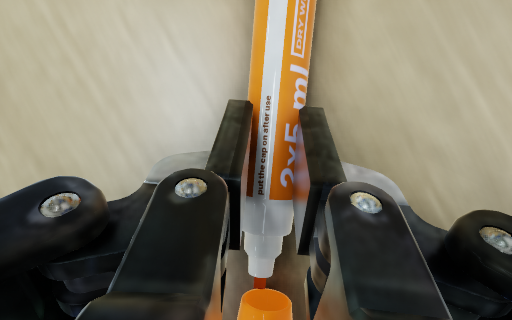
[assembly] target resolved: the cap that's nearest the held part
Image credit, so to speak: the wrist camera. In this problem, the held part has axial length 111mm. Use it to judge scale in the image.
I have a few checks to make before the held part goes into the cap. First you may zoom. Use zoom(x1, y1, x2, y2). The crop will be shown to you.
zoom(190, 150, 360, 320)
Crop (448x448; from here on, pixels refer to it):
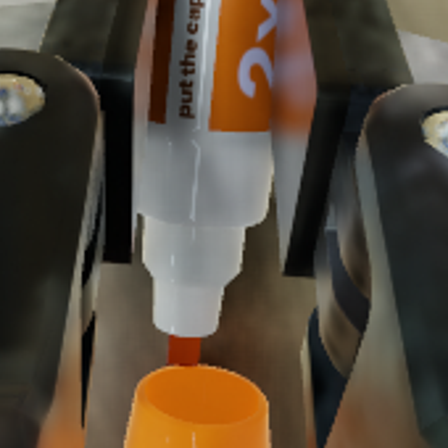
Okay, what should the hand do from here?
Move the held part 2.7 mm right and 1.9 mm toward the camera. Then guide it straight in.
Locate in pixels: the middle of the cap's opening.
x=202, y=394
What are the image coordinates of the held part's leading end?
x=180, y=372
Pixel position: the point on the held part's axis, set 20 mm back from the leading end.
x=196, y=200
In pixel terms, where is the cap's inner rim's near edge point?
x=200, y=424
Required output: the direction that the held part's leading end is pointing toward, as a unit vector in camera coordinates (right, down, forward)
[-0.09, 1.00, 0.02]
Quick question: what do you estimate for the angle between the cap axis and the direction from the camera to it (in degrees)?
64
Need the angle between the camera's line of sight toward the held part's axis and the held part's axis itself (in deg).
65
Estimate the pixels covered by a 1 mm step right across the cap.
8.9
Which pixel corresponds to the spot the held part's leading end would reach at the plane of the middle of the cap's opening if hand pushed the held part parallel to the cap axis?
x=179, y=383
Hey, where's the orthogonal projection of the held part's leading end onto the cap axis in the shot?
x=203, y=382
